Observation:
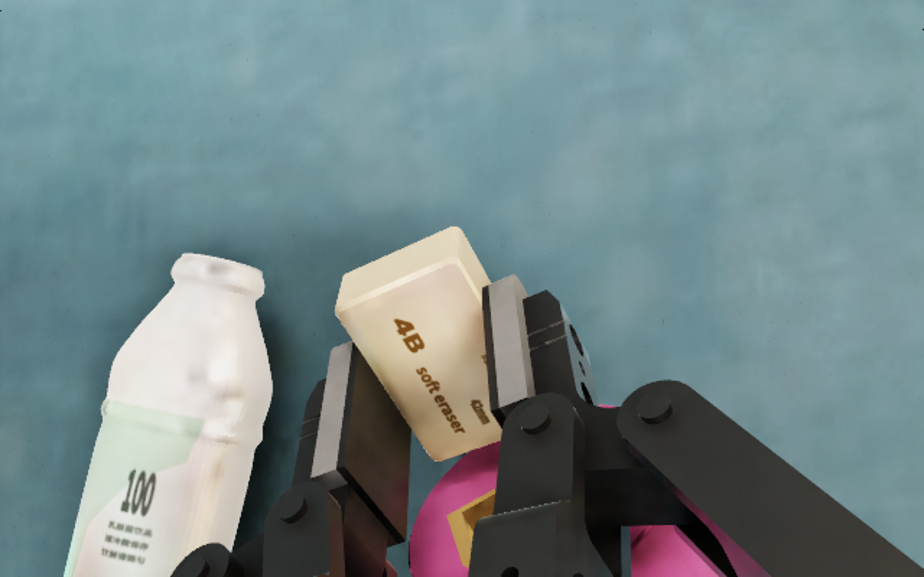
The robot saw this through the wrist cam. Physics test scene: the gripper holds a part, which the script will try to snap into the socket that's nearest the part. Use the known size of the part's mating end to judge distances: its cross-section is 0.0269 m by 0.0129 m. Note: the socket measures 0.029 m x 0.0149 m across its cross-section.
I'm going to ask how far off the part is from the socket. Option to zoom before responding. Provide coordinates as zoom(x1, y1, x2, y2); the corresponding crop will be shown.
zoom(280, 147, 710, 577)
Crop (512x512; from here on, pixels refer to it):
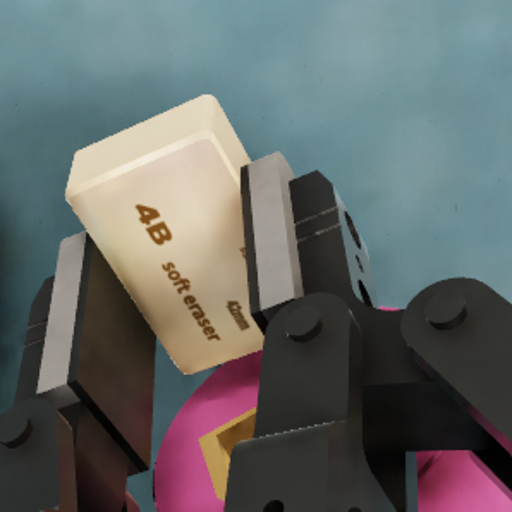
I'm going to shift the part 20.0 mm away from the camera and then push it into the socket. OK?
Not yet. That move goes the wrong way. Tilt the part's rear end 4° away from the camera, pivoting on its leading end. Turn it 16° counterclockwise, as seen from its rear end. Shift the part 20.0 mm toward the camera. Then guide it straight in.
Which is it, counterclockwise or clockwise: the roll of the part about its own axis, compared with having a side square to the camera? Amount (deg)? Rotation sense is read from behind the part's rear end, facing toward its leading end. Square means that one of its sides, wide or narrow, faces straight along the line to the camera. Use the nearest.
Clockwise, 20°
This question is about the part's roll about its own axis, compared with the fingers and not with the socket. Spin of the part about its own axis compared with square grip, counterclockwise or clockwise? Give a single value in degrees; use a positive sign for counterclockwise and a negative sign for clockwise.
0
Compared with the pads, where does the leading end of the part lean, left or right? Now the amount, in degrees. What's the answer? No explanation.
Right, 1°
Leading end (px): (253, 333)
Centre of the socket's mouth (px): (301, 417)
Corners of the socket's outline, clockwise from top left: (215, 435), (364, 351), (394, 398), (234, 487)
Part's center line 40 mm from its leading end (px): (145, 161)
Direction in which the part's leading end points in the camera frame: [0.45, 0.76, 0.46]
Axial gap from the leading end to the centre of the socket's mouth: 6.2 mm
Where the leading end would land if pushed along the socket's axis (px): (268, 359)
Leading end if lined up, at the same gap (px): (285, 389)
